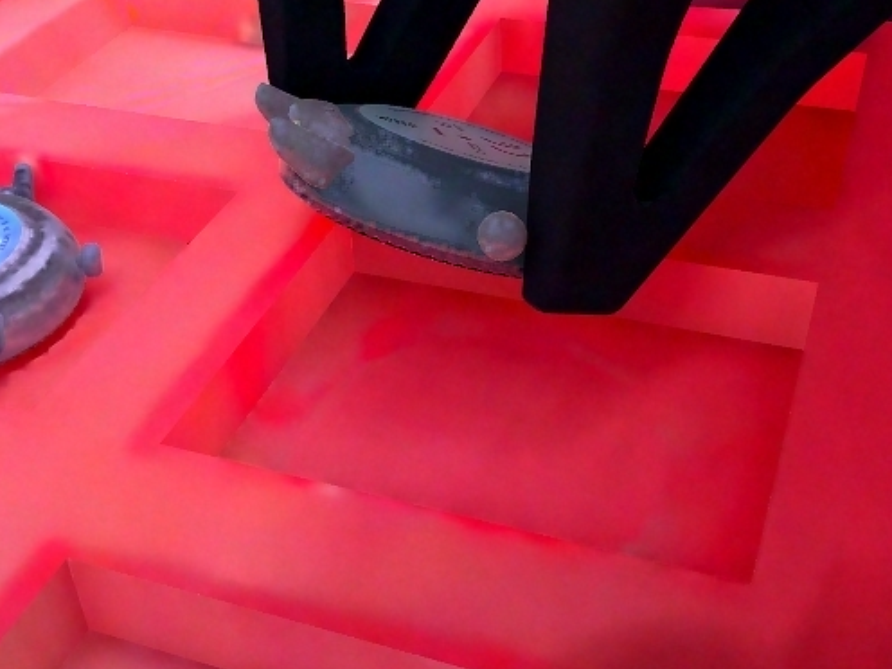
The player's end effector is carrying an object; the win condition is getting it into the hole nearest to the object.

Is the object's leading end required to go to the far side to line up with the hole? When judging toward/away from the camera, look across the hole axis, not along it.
no
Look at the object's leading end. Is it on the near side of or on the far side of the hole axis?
far side
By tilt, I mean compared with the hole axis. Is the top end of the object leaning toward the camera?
No
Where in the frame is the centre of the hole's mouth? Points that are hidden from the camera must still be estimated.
(509, 360)
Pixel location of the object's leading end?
(442, 223)
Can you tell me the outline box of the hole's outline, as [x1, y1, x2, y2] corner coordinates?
[157, 206, 819, 591]
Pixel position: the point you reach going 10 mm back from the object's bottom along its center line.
(464, 146)
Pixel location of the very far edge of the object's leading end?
(429, 185)
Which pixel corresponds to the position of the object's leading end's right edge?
(606, 269)
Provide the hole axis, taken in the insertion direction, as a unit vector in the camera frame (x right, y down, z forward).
[0.06, 0.81, 0.59]
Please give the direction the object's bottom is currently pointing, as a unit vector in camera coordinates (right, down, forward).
[-0.26, 0.92, 0.29]
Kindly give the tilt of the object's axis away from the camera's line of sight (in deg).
77°
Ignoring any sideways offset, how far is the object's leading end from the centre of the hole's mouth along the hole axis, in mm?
14 mm
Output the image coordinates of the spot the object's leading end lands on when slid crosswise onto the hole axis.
(508, 267)
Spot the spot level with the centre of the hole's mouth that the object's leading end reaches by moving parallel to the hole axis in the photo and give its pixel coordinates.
(445, 313)
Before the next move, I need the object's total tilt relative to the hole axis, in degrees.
26°
